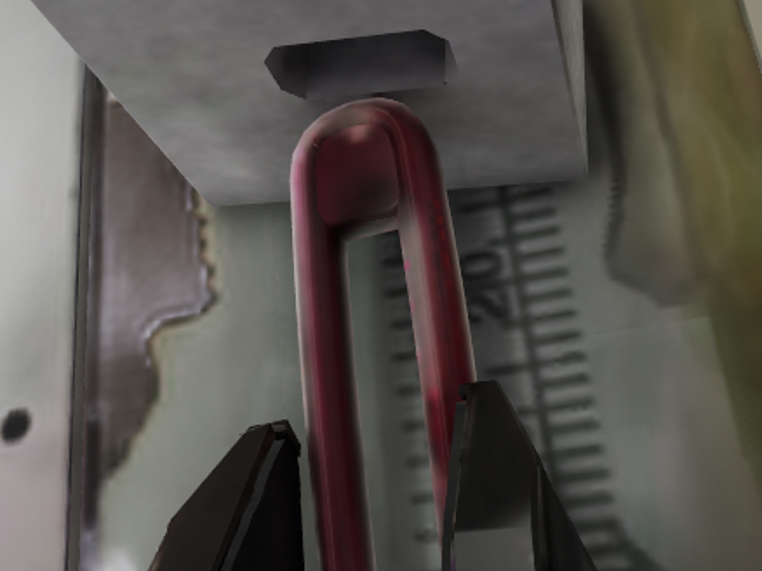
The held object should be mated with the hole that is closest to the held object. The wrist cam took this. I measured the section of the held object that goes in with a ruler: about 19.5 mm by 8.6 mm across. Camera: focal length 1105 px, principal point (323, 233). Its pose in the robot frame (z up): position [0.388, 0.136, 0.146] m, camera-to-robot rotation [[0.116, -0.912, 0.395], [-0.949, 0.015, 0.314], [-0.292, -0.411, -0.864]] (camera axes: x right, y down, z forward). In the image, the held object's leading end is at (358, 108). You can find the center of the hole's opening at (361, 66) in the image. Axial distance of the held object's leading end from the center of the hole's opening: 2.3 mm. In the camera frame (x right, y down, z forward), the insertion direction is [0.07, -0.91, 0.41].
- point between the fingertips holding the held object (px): (386, 410)
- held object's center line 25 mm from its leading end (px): (377, 294)
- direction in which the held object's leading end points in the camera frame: [-0.08, -0.93, 0.36]
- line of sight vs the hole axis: 57.1 deg
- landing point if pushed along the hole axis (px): (359, 93)
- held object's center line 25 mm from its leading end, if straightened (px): (347, 290)

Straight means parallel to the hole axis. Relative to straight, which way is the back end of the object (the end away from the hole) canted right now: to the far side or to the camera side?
Far side

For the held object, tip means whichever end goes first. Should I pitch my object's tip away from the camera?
Yes.

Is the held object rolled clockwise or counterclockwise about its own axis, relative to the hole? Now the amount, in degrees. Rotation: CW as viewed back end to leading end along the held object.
6.6 deg counterclockwise

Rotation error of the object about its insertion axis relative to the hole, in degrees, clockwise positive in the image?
-6.6

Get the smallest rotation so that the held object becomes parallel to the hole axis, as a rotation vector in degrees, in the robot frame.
[0, 6, -7]

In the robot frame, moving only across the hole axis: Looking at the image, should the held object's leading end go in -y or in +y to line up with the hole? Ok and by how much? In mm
2 mm -y

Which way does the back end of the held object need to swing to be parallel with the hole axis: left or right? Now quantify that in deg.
8.5 deg left

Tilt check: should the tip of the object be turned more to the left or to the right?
right

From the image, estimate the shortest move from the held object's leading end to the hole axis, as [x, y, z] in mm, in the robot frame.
[0.1, -1.8, 6.0]

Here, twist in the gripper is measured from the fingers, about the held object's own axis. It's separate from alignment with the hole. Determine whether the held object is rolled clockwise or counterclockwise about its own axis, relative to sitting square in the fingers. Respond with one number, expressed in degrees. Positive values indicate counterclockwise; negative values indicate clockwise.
5.7

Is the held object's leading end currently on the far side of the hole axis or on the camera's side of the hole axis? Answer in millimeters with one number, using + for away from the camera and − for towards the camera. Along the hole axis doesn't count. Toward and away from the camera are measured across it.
6

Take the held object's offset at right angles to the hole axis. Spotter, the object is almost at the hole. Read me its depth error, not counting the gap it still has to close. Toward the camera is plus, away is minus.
-6 mm

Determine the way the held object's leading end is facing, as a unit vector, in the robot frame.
[0.98, 0.17, 0.10]
